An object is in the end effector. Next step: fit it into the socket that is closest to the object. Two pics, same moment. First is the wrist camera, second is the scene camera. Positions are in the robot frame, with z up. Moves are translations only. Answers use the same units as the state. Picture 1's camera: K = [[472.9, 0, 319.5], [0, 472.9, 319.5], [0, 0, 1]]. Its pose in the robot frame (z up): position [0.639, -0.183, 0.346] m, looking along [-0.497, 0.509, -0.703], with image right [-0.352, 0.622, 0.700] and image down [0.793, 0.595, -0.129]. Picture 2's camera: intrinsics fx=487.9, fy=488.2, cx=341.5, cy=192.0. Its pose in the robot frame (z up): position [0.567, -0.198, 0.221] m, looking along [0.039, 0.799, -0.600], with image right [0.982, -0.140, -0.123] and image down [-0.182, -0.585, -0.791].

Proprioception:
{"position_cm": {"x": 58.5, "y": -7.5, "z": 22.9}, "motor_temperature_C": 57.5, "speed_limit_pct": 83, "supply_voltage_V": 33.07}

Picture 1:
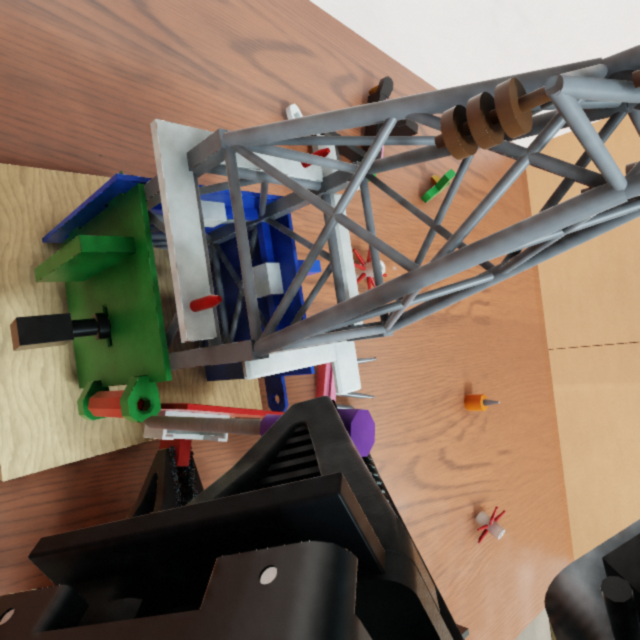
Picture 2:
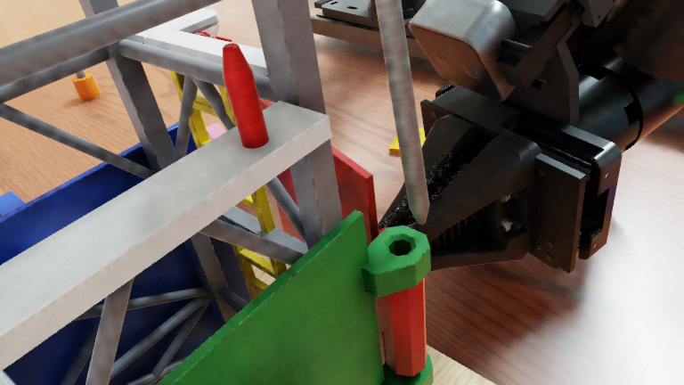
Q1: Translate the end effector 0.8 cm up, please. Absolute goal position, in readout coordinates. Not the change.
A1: {"x": 58.5, "y": -7.5, "z": 23.7}
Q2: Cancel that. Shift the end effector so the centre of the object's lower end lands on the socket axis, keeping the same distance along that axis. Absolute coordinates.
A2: {"x": 57.7, "y": -7.8, "z": 22.9}
